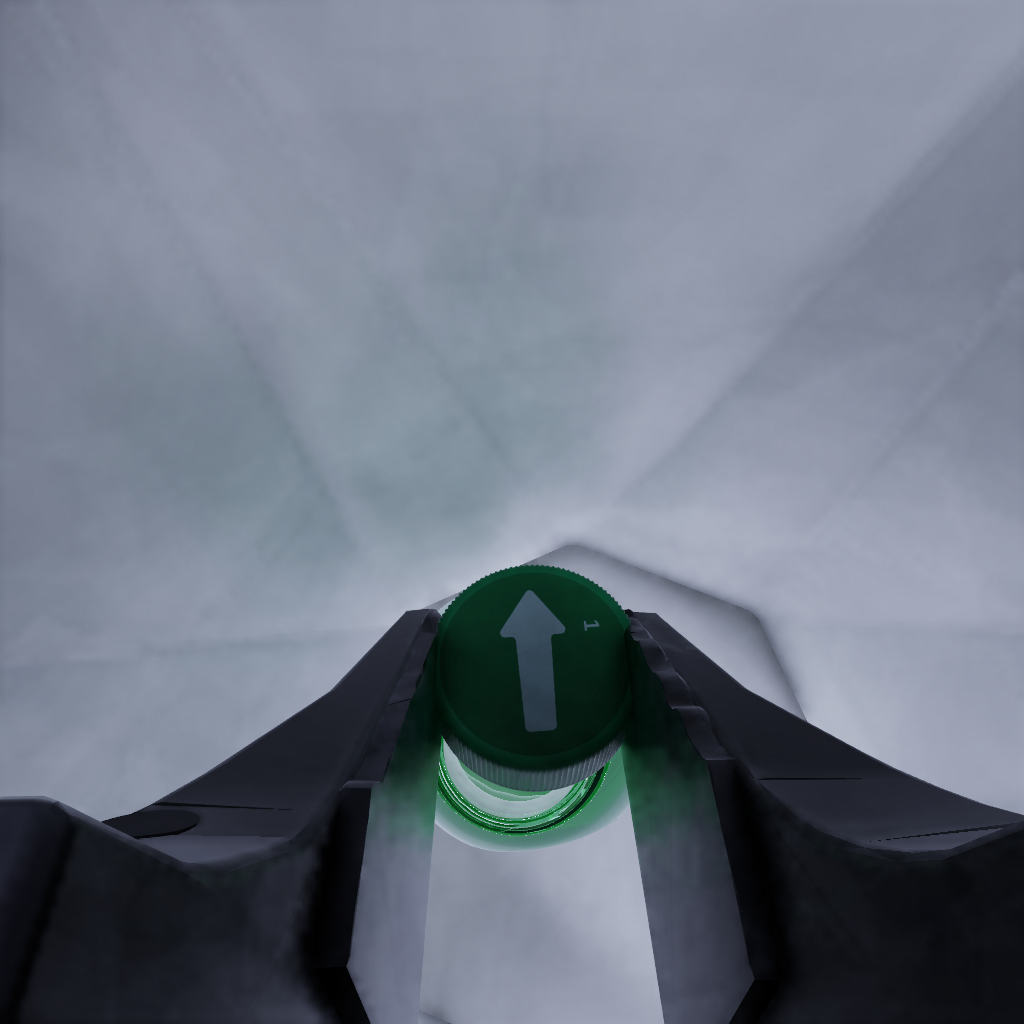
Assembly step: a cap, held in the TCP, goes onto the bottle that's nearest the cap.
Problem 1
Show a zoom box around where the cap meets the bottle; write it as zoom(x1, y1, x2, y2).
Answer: zoom(290, 350, 780, 840)
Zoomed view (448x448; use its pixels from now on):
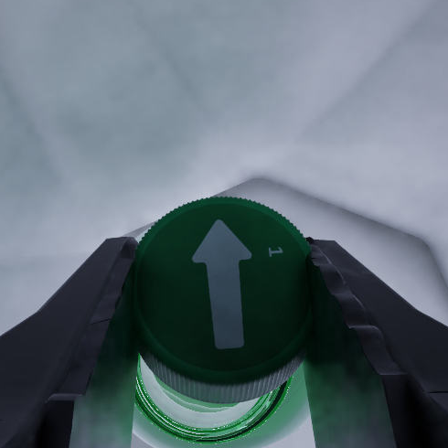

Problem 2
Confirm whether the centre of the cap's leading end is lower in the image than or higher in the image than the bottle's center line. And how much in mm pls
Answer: higher, 9.0 mm

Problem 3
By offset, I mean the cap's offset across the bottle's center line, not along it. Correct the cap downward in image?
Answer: Yes

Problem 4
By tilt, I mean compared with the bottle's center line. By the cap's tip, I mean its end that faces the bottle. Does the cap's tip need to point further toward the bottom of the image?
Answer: No

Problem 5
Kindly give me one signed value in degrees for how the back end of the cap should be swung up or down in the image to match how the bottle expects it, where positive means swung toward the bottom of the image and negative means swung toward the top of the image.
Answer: +20°

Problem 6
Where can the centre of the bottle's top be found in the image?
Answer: (204, 361)

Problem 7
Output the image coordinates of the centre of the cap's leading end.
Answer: (222, 309)

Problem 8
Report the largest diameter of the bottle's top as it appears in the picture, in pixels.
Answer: 151 px

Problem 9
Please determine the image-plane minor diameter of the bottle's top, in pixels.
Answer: 146 px

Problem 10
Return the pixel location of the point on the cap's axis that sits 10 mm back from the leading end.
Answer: (223, 289)

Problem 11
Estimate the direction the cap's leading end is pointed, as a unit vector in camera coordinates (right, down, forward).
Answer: [0.00, 0.47, 0.88]

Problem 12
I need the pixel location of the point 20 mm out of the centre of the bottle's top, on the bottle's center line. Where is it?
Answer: (199, 375)

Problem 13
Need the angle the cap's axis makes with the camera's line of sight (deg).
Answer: 18°

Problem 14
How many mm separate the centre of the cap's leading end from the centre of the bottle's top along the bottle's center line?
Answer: Hard to tell from nearly end-on: about 2 to 18 mm. A look from the side would help.

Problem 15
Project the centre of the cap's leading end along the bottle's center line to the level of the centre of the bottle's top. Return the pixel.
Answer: (223, 307)
